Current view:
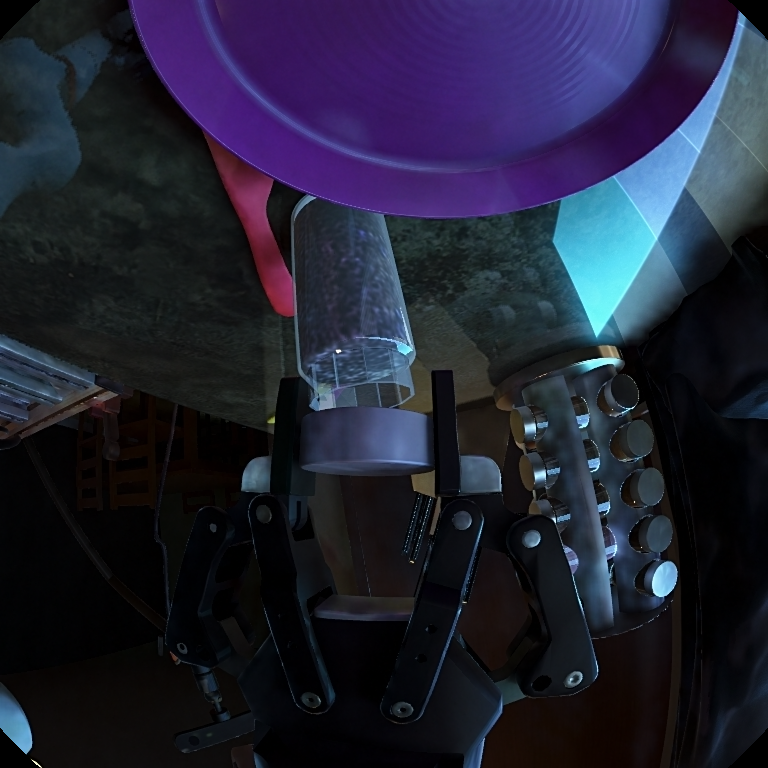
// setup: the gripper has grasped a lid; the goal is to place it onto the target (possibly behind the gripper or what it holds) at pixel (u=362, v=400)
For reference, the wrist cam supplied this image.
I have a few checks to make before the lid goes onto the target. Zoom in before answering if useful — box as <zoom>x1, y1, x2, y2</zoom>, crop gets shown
<zoom>270, 290, 490, 510</zoom>
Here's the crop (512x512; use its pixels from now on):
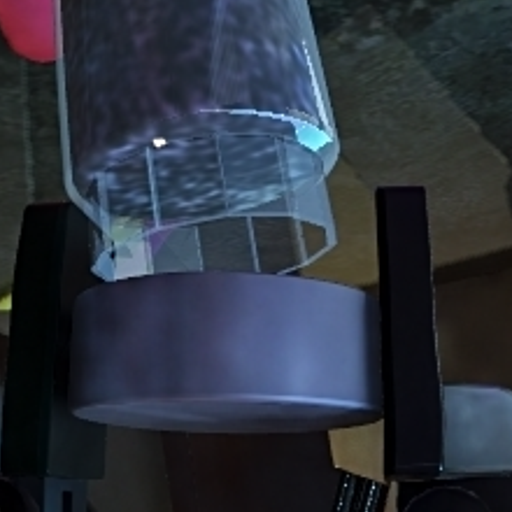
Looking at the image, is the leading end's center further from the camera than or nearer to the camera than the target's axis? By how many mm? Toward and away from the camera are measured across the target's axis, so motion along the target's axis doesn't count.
Nearer, 4.9 mm
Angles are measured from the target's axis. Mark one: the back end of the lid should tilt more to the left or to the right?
right
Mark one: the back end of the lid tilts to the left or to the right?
left
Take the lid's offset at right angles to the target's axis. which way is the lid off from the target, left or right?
right
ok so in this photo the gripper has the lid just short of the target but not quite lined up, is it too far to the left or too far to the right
too far to the right
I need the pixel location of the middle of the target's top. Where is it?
(215, 258)
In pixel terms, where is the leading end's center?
(229, 312)
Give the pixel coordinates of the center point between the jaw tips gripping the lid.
(229, 206)
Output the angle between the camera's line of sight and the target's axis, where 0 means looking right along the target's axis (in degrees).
73°
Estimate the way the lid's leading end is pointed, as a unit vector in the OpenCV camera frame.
[0.01, -0.94, 0.34]
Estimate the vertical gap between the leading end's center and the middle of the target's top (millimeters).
9.6 mm
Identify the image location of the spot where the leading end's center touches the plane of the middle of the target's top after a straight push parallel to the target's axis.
(218, 247)
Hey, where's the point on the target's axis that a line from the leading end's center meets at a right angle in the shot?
(225, 321)
